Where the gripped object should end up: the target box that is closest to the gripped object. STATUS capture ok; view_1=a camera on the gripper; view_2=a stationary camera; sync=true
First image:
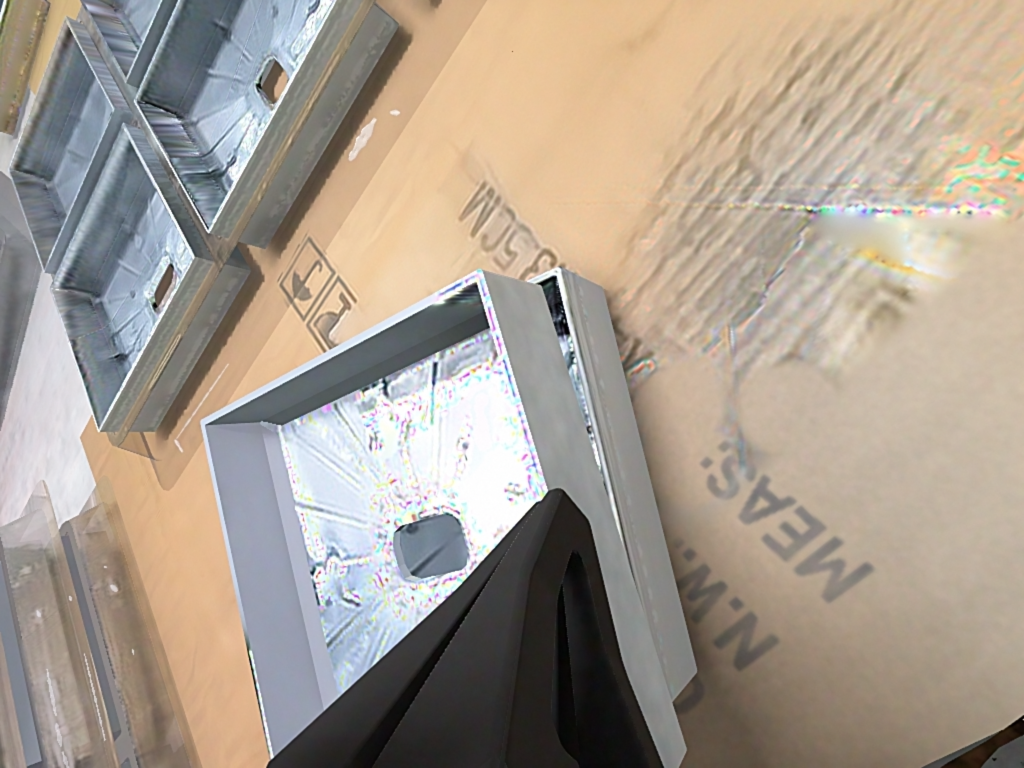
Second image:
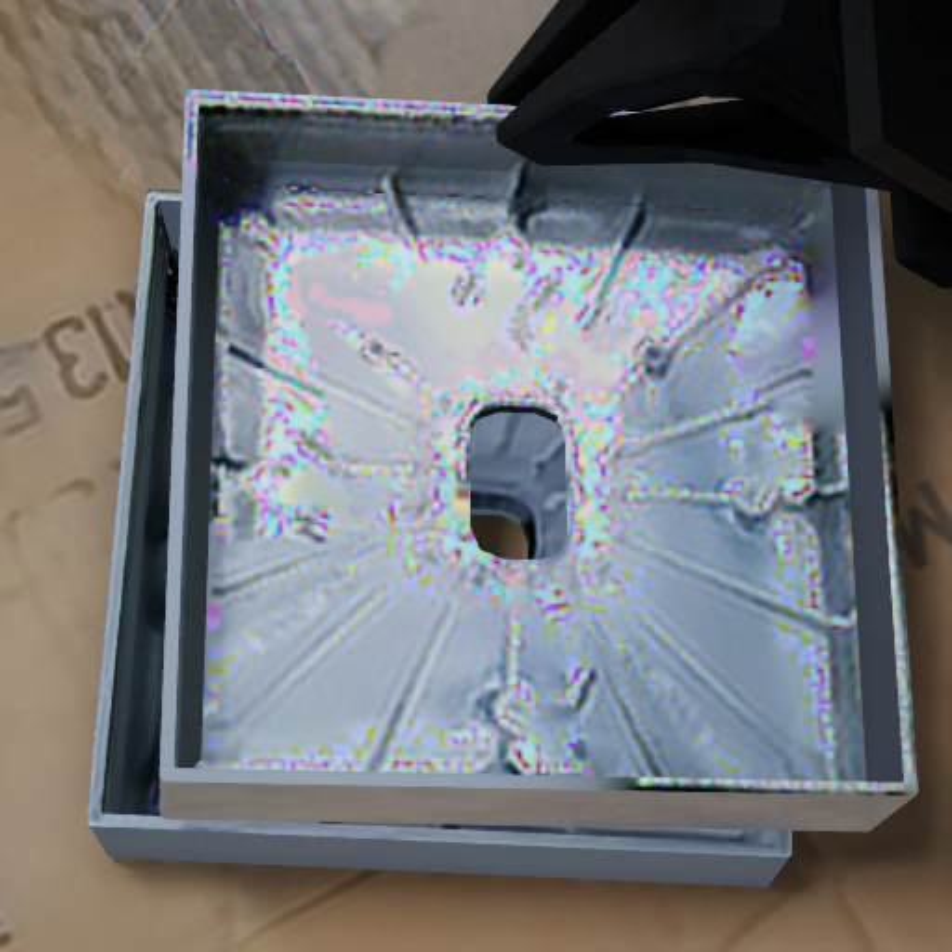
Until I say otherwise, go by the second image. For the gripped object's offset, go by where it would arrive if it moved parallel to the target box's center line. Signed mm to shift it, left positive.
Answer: 11.7 mm
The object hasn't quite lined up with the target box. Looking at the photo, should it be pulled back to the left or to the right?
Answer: It should be pulled back to the left.
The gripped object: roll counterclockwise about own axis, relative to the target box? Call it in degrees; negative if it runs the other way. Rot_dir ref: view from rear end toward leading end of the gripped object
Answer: 3
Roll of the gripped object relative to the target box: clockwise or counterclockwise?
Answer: counterclockwise
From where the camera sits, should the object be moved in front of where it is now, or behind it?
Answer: in front
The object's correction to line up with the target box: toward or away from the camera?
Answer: Toward
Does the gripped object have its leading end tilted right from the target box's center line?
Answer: no
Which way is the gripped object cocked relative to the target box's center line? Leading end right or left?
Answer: left
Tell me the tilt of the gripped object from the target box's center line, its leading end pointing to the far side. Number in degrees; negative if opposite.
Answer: 0
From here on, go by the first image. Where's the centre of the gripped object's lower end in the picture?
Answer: [435, 545]
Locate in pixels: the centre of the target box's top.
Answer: [441, 508]
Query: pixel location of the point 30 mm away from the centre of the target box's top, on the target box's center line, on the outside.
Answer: [377, 519]
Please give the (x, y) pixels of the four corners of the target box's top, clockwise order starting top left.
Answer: [301, 380], [562, 263], [667, 714], [342, 708]
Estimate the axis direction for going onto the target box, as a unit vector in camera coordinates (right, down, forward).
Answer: [0.55, 0.07, 0.83]
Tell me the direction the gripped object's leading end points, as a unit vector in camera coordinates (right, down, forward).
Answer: [0.53, -0.01, 0.85]
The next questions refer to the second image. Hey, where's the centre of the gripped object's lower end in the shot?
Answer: [517, 488]
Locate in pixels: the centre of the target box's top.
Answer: [455, 508]
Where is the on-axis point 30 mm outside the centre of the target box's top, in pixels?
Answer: [457, 454]
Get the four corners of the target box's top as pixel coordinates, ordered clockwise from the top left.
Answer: [145, 187], [792, 217], [794, 859], [84, 827]
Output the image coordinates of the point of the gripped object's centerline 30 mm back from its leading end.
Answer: [537, 433]
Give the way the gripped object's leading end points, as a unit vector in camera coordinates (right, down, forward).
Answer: [-0.10, 0.34, 0.94]
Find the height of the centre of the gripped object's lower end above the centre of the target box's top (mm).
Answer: 8.1 mm
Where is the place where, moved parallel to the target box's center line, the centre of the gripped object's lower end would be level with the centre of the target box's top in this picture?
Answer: [515, 502]
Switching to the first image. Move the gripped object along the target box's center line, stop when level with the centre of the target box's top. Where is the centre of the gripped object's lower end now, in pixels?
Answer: [451, 541]
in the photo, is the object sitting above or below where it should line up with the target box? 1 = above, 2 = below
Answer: 2
